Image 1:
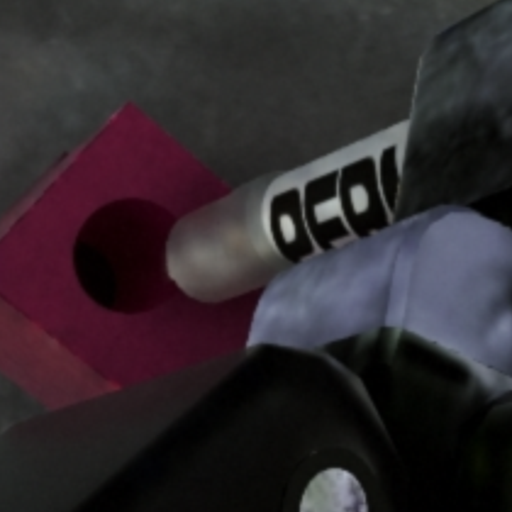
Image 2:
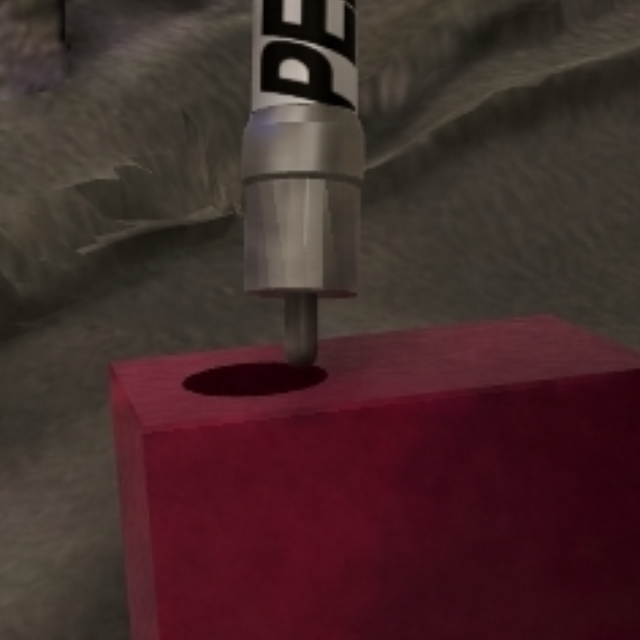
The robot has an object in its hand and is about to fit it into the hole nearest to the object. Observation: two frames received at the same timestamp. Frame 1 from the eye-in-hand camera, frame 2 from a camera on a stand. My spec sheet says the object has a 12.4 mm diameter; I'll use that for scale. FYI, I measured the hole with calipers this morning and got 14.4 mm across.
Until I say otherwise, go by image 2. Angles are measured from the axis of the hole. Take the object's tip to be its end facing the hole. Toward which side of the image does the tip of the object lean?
Left
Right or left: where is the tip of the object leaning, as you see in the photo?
left
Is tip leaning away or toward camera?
toward
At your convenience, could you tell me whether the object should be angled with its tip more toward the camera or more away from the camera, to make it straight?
Away
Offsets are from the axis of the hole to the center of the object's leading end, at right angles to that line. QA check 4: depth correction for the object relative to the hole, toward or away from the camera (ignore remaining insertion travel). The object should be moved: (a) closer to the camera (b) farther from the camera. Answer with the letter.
a
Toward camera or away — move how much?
3 mm toward the camera.
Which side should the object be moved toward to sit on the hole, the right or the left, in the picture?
left
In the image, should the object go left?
Yes
